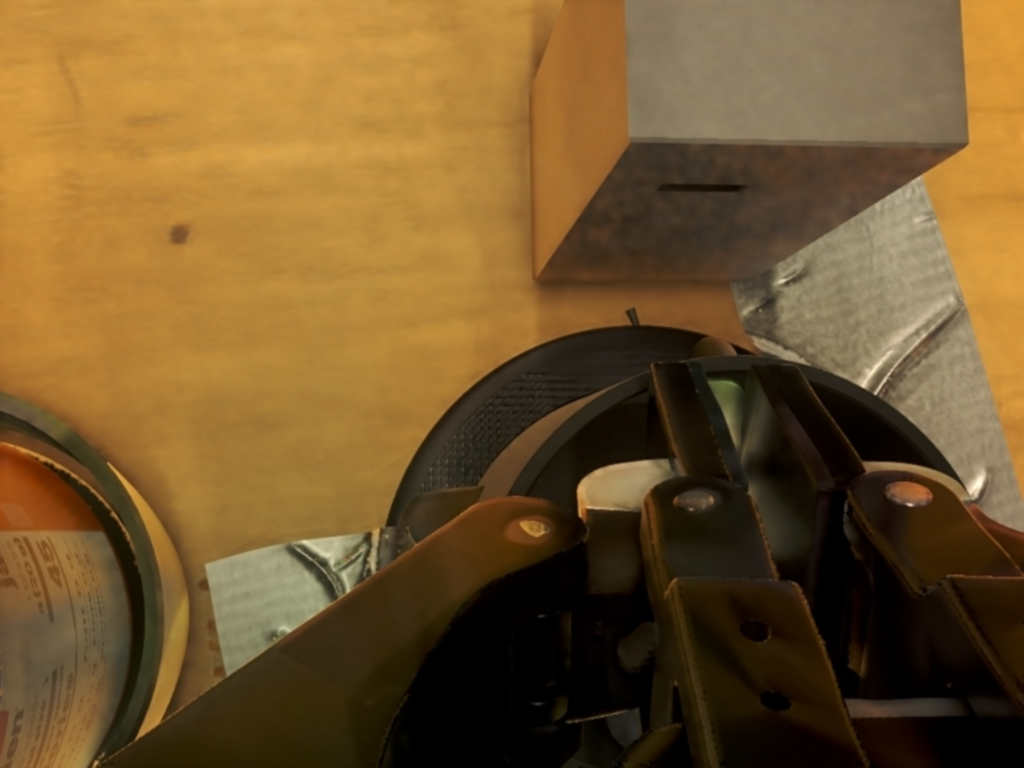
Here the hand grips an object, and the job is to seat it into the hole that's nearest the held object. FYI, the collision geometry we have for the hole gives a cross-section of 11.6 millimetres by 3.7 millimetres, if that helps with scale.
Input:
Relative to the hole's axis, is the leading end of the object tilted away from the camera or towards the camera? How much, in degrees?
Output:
0°

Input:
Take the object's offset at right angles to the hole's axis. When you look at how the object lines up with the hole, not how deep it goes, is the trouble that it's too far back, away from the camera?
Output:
Yes

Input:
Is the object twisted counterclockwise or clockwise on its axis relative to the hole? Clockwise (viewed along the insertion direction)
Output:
Counterclockwise

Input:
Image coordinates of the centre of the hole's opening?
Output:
[702, 188]

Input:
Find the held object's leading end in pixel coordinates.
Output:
[712, 378]

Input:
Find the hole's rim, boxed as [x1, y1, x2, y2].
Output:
[661, 183, 744, 191]

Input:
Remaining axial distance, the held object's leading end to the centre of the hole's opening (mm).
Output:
27.9 mm

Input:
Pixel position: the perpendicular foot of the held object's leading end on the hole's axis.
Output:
[709, 376]

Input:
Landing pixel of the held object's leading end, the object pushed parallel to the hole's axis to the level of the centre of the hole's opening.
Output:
[706, 193]
